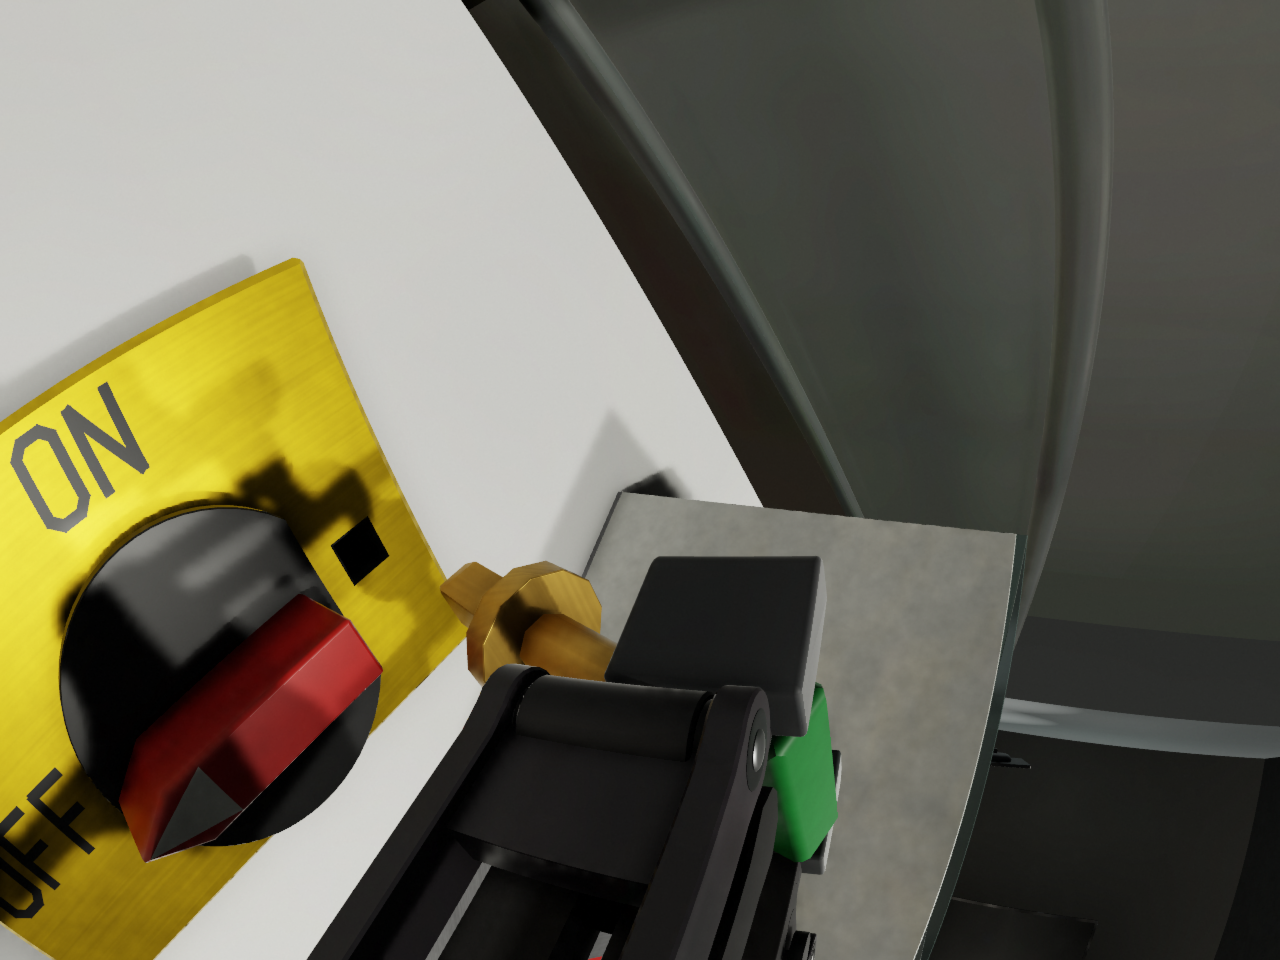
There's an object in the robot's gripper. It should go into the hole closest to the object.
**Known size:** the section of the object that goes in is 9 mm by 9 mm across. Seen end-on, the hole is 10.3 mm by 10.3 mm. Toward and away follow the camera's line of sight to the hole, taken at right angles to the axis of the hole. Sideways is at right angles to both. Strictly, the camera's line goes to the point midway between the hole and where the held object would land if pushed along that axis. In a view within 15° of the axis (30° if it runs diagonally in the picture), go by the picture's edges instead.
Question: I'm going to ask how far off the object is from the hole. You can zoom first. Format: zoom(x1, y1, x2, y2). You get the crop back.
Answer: zoom(270, 420, 680, 830)
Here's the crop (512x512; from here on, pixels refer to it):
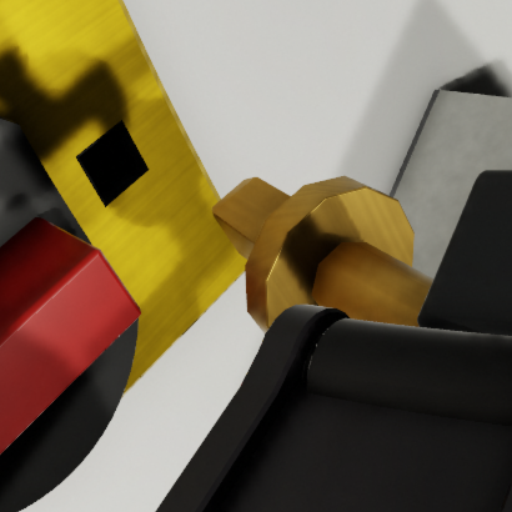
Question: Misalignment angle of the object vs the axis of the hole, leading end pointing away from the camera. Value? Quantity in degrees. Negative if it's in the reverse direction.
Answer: 5
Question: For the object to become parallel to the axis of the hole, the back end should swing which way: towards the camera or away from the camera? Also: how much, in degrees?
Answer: Away, 5°
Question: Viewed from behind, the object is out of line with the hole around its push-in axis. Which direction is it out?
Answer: Counterclockwise
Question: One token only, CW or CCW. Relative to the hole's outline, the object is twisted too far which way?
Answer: CCW
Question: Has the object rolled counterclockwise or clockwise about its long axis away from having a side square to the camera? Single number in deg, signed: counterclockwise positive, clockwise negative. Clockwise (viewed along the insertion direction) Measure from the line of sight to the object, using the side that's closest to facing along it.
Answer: -19
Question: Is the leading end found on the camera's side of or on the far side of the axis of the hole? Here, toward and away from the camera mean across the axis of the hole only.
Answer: Far side
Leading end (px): (238, 209)
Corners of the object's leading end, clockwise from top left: (206, 207), (245, 174), (268, 210), (231, 243)
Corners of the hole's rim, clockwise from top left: (79, 157), (121, 123), (145, 169), (106, 203)
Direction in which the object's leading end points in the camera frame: [-0.72, -0.20, 0.67]
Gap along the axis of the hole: 36.0 mm
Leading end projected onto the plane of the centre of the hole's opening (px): (120, 169)
